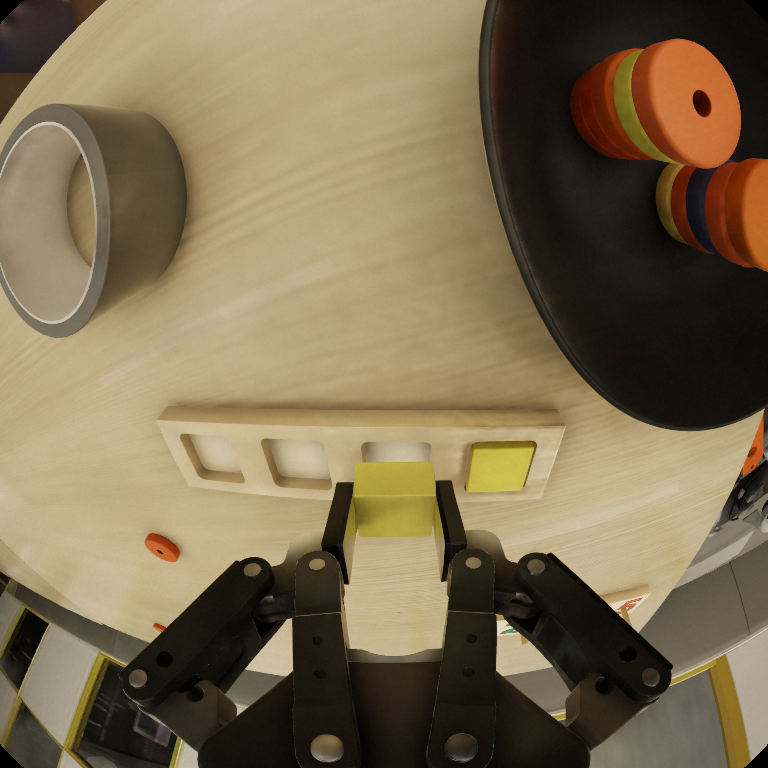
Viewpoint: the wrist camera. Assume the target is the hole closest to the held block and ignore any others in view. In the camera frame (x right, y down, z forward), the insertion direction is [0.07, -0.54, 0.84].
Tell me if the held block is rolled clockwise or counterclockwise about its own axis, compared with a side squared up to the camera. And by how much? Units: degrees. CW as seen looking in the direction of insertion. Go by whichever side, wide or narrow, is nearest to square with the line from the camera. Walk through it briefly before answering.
Across its leading end, its midline runs from [358, 484] to [431, 483]
Square to the camera, that would run from [358, 484] to [431, 483]
So it's rolled about 0°
Final answer: 0°
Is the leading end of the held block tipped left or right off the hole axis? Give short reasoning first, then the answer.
Leading end at [394, 484]
10 mm back along its center line: [394, 503]
If it were straight, that would be at [393, 502]
The difference has a component of 1.4 px right
At about 2.48 px/mm, that's 1.4 / 2.48 = 0.6 mm
Its rear end leans asin(0.6 / 10) = 3° that way, so its leading end points left
Final answer: Left
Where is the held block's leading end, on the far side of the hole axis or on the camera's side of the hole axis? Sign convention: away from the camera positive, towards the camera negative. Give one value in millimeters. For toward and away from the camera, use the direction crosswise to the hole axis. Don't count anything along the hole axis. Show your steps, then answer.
Leading end at [394, 484], hole at [397, 469]
Gap along the axis ≈ 23.2 mm
Pushed straight in, it lands at [397, 447]
Its miss has a component of 21.3 px towards the camera
Scale that way ≈ 1.47 px/mm
Offset = 21.3 / 1.47 = 14.5 mm
Final answer: -14.5
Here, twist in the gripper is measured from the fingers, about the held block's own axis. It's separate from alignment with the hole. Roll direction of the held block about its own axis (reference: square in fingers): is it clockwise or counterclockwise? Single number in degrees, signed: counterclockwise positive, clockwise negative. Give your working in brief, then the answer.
Across its leading end, its midline runs from [358, 484] to [431, 483]
Square in the fingers, that would run from [358, 485] to [431, 483]
So it's rolled about 1° clockwise
Final answer: -1
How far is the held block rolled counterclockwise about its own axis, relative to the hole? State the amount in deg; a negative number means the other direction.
-1
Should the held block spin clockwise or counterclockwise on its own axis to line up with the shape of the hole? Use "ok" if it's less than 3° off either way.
ok
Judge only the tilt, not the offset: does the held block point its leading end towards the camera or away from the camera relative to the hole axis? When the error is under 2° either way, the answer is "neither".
Towards
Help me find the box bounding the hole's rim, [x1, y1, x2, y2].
[360, 441, 432, 493]
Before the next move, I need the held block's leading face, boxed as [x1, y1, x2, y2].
[355, 460, 433, 505]
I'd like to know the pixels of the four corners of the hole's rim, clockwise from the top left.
[360, 441], [432, 442], [429, 493], [366, 492]
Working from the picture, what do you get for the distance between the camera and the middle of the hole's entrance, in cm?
18.1 cm
